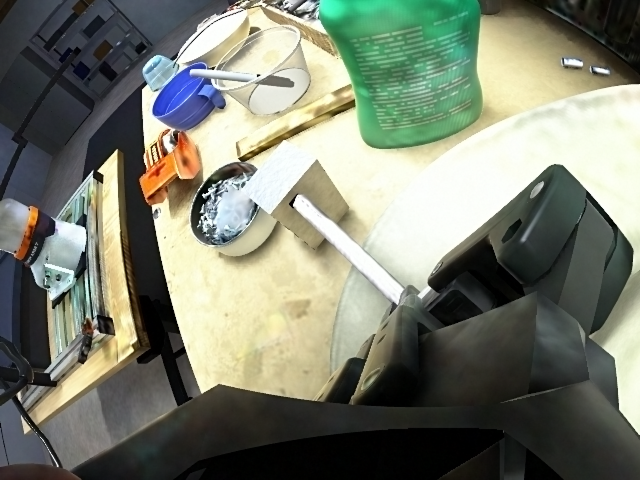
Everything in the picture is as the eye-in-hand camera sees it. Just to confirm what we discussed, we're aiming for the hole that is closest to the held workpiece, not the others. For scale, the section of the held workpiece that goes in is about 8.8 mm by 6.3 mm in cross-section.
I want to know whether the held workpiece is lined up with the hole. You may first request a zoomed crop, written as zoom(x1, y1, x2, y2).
zoom(260, 150, 360, 250)
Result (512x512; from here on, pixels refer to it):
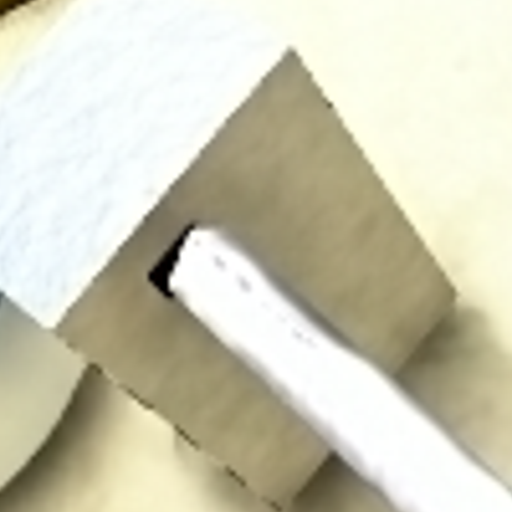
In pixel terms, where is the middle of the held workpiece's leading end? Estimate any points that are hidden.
(195, 256)
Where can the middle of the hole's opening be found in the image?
(182, 259)
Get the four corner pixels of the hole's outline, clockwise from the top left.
(195, 216), (219, 242), (170, 301), (144, 277)
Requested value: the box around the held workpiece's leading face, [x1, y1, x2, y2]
[164, 224, 227, 288]
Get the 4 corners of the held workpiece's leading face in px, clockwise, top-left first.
(188, 227), (227, 224), (202, 284), (164, 288)
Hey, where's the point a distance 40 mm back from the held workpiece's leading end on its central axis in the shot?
(415, 464)
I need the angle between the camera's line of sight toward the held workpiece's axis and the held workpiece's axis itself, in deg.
54 deg
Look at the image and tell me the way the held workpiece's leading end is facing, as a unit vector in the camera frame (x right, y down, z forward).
[-0.63, -0.62, 0.47]
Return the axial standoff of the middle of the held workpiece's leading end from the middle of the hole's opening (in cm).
0.71 cm
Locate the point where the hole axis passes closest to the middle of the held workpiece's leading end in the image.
(219, 286)
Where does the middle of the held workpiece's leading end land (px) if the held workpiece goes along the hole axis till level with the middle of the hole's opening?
(158, 229)
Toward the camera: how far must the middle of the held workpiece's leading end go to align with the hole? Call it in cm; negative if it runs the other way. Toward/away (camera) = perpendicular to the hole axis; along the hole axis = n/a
-0.77
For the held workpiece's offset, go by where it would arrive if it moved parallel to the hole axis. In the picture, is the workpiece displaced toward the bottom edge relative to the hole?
No
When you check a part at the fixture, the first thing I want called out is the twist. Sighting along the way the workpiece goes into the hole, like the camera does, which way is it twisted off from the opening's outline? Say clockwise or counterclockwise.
counterclockwise
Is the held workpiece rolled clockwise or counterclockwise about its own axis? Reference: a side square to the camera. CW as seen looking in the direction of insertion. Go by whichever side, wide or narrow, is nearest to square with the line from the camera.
Counterclockwise
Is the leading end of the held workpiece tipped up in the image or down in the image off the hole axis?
Up
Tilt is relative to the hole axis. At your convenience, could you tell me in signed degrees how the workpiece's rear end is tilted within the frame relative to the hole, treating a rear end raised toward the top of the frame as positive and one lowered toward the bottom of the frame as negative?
-6°
